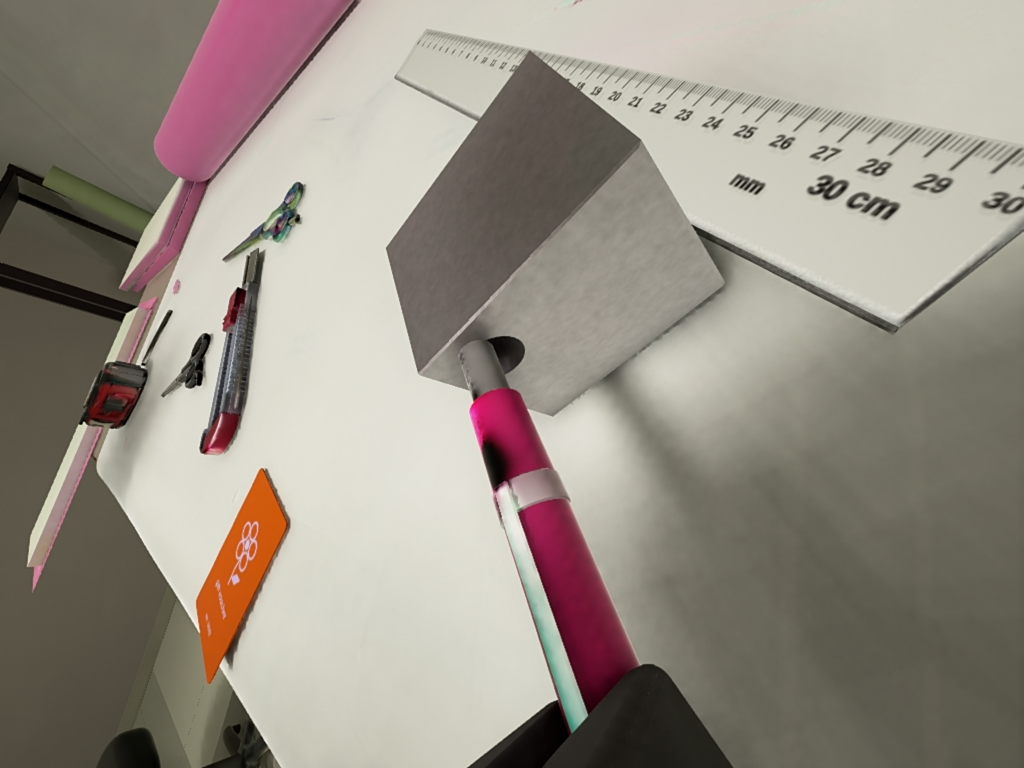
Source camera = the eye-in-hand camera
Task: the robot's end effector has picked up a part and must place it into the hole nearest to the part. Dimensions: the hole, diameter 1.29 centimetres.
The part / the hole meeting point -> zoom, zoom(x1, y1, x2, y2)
zoom(320, 250, 570, 500)
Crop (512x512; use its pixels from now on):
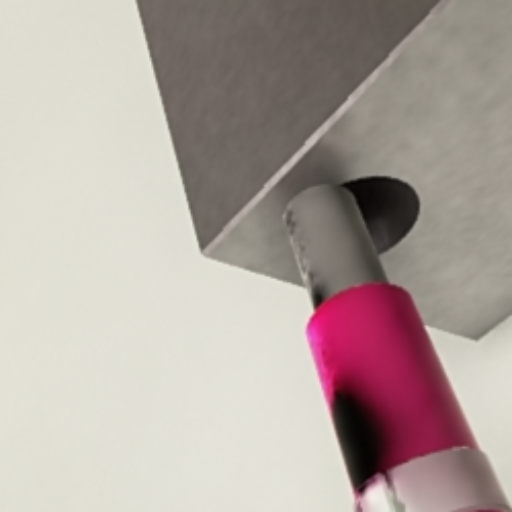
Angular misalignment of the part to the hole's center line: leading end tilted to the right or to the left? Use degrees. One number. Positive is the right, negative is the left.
0
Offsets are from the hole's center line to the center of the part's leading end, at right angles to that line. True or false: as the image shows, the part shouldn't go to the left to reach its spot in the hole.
True
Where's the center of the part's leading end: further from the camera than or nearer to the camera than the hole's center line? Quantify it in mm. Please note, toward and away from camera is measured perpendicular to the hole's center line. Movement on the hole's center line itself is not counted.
4.8 mm nearer
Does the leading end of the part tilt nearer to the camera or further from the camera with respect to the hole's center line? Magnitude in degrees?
2° further
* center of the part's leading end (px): [318, 207]
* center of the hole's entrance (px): [359, 223]
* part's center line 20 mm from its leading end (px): [384, 384]
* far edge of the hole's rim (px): [372, 258]
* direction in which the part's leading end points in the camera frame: [-0.32, -0.75, 0.58]
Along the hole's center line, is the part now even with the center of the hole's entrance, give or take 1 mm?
yes
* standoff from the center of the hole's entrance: 0.2 mm
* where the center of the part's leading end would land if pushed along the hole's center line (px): [317, 206]
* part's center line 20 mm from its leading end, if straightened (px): [387, 387]
